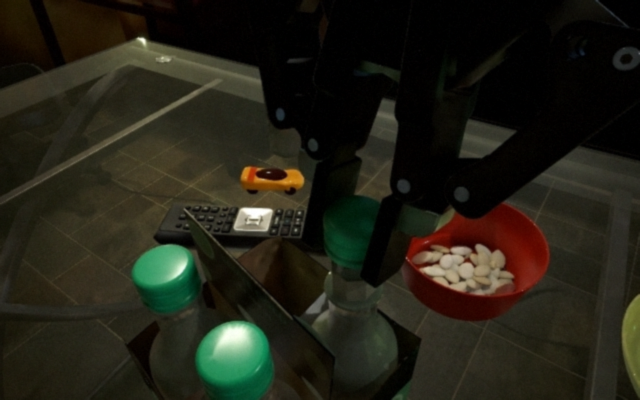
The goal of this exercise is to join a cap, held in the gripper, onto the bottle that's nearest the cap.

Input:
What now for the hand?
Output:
It's lined up and straight, so guide it straight on.
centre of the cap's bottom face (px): (355, 244)
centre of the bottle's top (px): (354, 263)
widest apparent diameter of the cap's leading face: 64 px
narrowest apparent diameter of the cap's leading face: 47 px
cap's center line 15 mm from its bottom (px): (356, 218)
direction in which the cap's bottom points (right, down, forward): [0.03, 0.75, 0.66]
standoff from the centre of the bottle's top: 0.0116 m
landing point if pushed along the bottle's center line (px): (355, 263)
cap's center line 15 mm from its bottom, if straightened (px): (356, 217)
